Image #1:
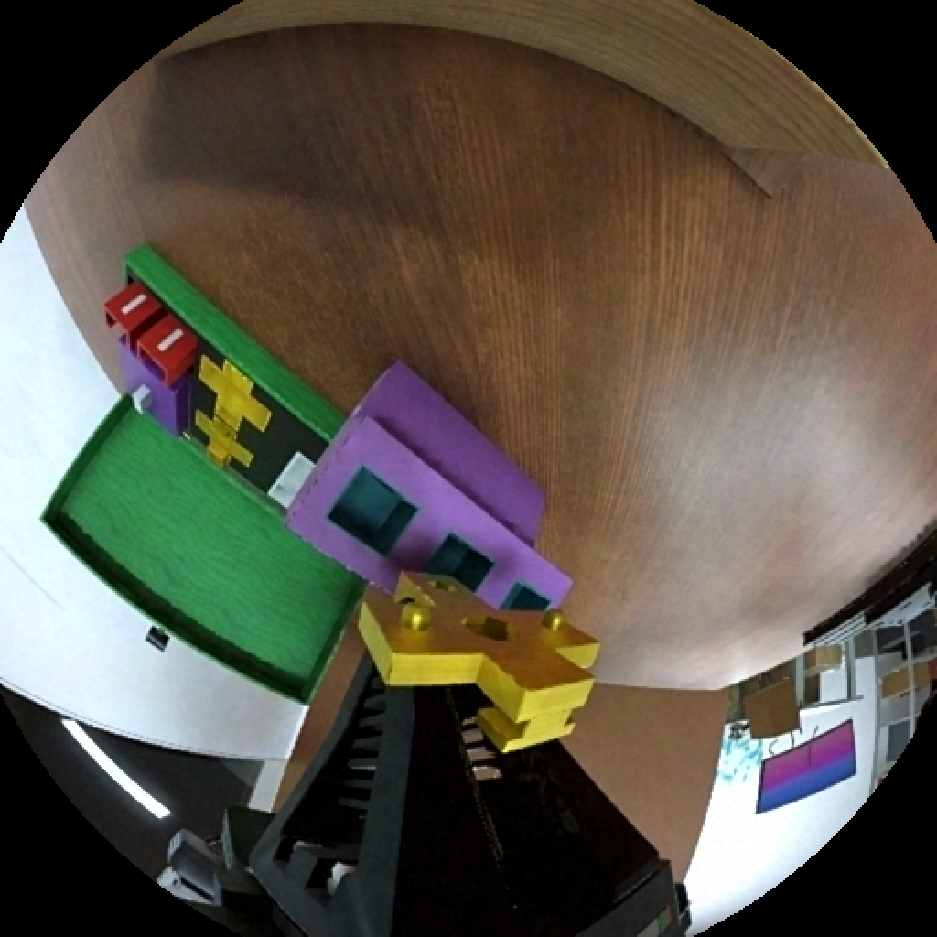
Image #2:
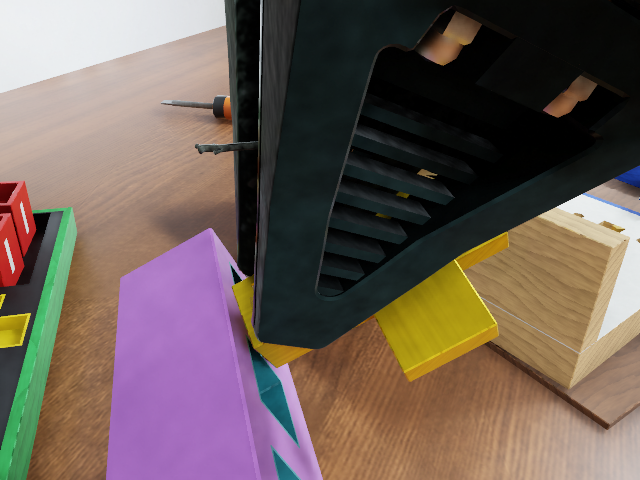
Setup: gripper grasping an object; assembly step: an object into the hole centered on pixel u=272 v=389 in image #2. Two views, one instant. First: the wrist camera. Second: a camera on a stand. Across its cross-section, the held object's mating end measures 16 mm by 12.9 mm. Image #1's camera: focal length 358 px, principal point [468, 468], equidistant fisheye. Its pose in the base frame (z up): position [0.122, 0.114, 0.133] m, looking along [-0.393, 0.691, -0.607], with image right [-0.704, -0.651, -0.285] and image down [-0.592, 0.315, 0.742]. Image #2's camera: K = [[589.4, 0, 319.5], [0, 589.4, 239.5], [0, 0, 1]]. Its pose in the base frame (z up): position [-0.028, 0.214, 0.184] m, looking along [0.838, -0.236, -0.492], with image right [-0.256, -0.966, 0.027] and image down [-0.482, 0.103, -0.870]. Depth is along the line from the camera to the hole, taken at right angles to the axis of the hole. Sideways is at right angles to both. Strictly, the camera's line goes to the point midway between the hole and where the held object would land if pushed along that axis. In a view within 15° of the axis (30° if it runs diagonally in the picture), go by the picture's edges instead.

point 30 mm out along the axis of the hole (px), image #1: [514, 609]
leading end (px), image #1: [422, 594]
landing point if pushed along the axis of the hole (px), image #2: [241, 334]
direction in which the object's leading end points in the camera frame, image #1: [-0.47, -0.08, 0.88]
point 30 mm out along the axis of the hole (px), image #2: [394, 321]
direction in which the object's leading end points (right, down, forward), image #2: [-0.88, 0.47, 0.04]
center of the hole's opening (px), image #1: [458, 570]
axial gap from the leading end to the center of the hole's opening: 3 mm

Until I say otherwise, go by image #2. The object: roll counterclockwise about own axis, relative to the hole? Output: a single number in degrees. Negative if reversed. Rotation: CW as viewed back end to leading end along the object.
22
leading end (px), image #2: [253, 327]

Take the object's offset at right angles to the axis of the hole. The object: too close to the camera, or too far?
Too close

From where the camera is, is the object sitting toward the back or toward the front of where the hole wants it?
front

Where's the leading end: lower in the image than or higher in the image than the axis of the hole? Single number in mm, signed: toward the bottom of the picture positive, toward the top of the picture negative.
-13

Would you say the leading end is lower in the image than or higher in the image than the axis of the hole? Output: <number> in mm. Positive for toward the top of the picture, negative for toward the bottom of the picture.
13
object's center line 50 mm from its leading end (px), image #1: [530, 696]
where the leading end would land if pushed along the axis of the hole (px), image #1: [418, 590]

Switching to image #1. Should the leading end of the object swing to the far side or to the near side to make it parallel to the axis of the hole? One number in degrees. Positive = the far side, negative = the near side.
1

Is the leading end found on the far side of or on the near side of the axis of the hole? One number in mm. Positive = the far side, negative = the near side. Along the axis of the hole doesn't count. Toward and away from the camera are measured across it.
-5

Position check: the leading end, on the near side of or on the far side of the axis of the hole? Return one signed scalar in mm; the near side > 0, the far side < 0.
5
